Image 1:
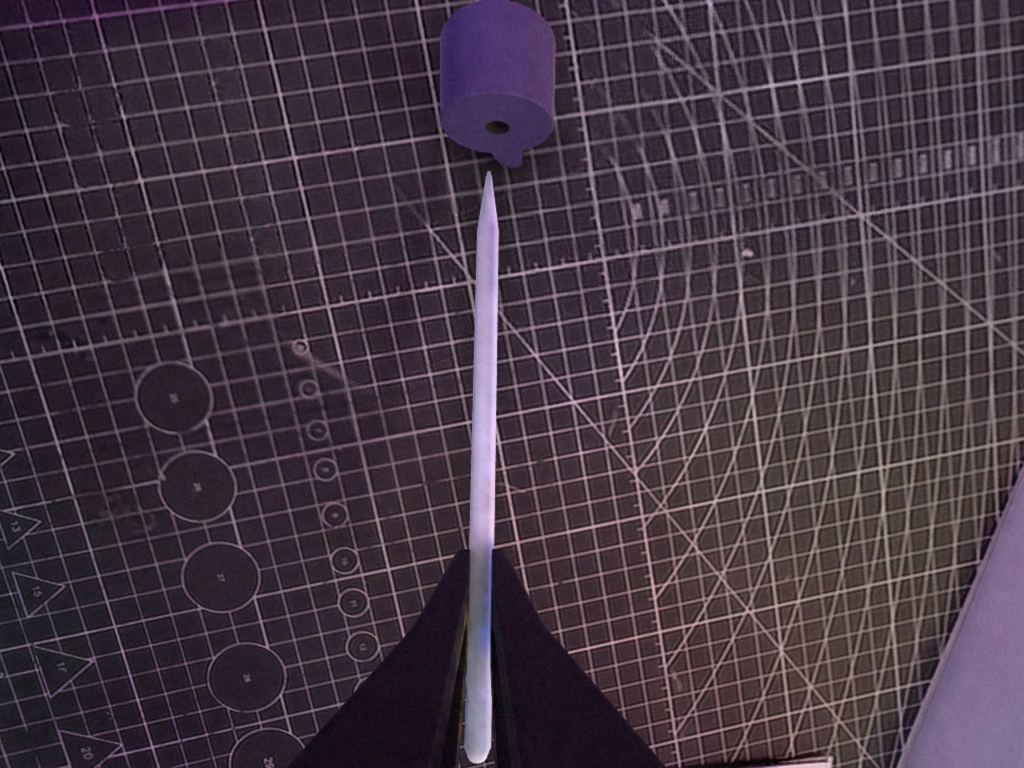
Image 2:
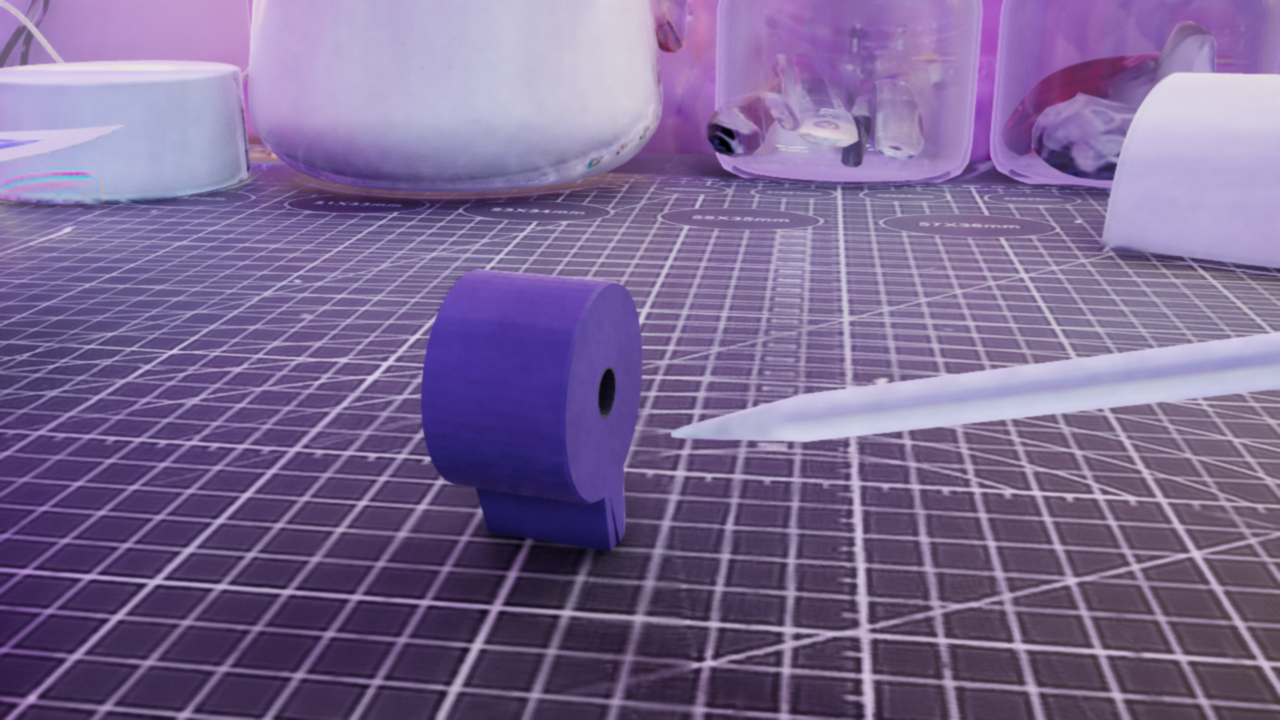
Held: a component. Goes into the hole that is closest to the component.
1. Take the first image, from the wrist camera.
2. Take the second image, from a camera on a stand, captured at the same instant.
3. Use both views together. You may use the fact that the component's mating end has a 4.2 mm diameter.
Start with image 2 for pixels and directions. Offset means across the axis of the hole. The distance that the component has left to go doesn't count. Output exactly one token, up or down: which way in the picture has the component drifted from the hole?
down
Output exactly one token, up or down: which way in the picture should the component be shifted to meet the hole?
up
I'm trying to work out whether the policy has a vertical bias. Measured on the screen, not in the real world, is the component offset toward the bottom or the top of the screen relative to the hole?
Bottom
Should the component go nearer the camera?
No
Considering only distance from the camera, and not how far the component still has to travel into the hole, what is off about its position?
It is too close to the camera
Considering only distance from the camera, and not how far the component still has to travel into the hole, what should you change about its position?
Move it farther from the camera
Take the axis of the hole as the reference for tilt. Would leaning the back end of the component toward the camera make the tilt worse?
Yes
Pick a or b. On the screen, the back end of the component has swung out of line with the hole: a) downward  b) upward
b
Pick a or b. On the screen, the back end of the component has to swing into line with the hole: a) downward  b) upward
a
